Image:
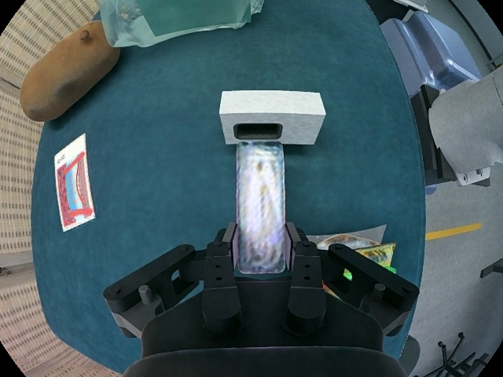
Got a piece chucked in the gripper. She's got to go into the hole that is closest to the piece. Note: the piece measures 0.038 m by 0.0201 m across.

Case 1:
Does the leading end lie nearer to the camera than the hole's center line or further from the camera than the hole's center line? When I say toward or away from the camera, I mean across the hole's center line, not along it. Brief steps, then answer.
Leading end at [259, 143], hole at [257, 131]
Gap along the axis ≈ 17.1 mm
Pushed straight in, it lands at [259, 128]
Its miss has a component of 3.0 px nearer to the camera
Scale that way ≈ 0.69 px/mm
Offset = 3.0 / 0.69 = 4.3 mm
Answer: Nearer
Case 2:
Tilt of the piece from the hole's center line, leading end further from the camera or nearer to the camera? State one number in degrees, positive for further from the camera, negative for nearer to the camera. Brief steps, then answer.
If it were straight, the piece would be seen about 55° from end-on
It's seen about 65° from end-on
Its tail end leans 65 - 55 = 10° further from the camera, so its leading end points nearer to the camera
Answer: -10
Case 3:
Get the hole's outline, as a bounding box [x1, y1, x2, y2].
[235, 124, 280, 138]
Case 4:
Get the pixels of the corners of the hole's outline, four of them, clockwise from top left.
[235, 124], [280, 124], [278, 138], [237, 138]
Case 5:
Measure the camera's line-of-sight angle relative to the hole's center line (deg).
51
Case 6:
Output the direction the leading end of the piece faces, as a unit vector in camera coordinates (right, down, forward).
[-0.01, -0.98, 0.22]
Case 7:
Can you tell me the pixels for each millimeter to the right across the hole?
1.1
